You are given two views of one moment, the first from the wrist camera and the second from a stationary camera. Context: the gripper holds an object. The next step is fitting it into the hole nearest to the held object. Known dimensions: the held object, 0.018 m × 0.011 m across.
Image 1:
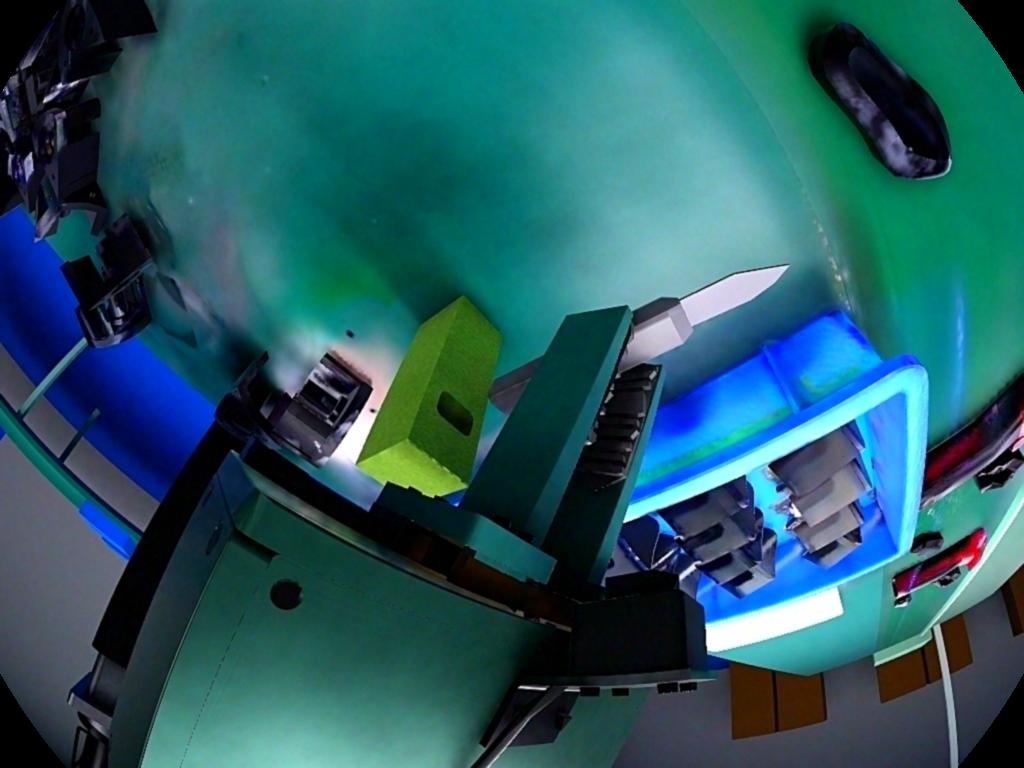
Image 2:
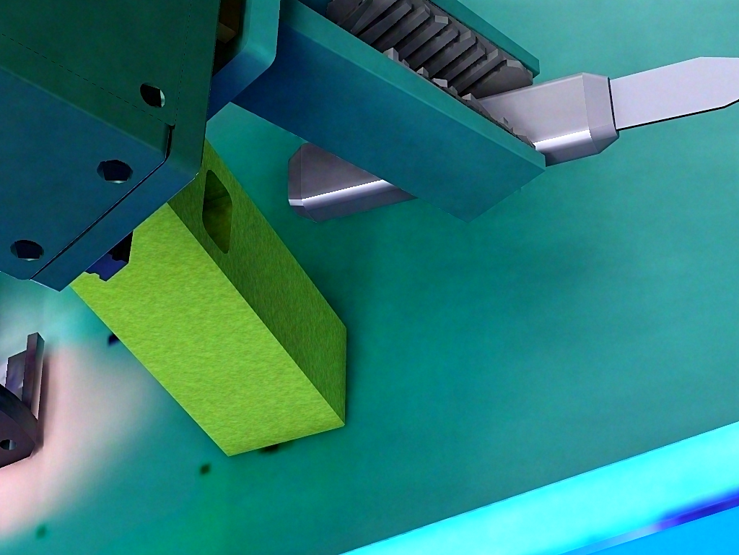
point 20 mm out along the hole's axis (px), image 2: x=292, y=187
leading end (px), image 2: x=294, y=187

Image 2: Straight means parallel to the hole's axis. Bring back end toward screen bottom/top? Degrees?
Toward screen top, 3°

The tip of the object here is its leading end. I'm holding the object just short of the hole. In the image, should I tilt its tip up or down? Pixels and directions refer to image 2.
Down

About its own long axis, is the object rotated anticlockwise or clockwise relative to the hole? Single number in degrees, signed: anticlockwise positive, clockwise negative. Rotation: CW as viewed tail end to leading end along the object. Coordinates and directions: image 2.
+10

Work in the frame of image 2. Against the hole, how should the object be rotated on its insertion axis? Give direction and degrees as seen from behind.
Clockwise 10°
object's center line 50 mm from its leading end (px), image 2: x=499, y=135
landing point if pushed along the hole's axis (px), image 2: x=212, y=213
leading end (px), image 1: x=499, y=402
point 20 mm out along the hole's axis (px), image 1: x=492, y=395
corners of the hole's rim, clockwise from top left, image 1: x=442, y=387, x=474, y=416, x=469, y=439, x=435, y=410

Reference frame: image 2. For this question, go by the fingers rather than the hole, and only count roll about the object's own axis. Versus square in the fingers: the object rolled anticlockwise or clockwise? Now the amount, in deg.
anticlockwise, 7 degrees
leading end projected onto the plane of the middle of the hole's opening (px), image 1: x=459, y=421

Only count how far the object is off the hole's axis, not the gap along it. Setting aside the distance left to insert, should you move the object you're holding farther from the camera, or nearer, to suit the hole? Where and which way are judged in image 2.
Farther
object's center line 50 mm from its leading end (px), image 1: x=617, y=347
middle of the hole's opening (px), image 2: x=217, y=211
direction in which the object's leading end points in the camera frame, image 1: [-0.81, 0.39, 0.44]
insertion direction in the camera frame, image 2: [-0.91, 0.27, 0.32]
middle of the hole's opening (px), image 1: x=455, y=413
